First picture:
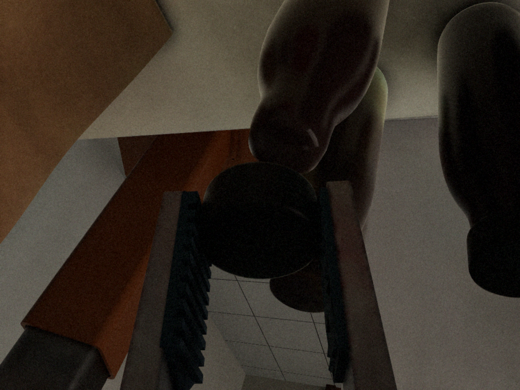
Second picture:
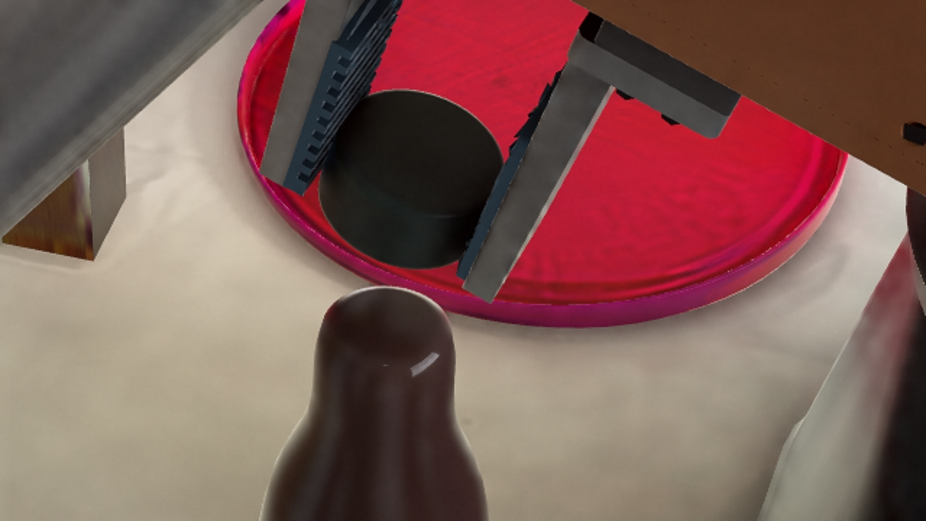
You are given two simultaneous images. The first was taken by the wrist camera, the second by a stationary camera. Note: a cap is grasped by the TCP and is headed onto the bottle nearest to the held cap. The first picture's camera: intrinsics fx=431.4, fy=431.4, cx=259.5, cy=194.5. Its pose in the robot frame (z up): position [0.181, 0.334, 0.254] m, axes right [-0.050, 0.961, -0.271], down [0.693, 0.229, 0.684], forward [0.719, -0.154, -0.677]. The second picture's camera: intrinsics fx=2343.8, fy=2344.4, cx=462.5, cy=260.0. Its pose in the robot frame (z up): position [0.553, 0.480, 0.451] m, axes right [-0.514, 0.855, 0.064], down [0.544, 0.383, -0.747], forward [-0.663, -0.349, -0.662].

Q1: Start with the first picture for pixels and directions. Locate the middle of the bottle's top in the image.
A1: [282, 151]
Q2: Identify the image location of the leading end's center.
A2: [260, 203]
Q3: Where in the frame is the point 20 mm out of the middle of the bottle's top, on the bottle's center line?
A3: [266, 193]
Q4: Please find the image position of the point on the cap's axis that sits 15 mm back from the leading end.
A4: [258, 245]
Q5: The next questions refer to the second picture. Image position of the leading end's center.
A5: [400, 205]
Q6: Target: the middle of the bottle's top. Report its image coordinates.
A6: [386, 321]
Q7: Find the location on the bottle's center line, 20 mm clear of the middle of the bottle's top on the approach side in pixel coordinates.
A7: [391, 242]
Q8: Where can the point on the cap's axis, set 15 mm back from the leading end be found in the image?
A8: [422, 149]
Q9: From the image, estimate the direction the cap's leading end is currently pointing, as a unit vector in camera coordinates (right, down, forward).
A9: [-0.28, 0.65, 0.71]
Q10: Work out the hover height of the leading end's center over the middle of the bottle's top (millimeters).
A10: 27 mm
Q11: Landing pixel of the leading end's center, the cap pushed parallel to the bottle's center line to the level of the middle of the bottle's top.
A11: [394, 313]
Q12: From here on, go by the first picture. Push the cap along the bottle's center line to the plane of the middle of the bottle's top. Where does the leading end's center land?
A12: [283, 145]
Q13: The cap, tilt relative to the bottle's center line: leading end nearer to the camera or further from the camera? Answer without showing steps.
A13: Further
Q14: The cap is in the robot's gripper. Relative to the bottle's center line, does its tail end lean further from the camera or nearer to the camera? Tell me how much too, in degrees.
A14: Nearer, 4 degrees
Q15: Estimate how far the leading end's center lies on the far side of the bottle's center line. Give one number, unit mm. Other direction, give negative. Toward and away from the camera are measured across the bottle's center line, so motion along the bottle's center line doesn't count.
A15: -3
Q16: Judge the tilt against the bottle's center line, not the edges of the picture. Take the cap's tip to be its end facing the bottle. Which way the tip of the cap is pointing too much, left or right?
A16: It points too much to the left.
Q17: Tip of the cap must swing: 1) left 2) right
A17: 2
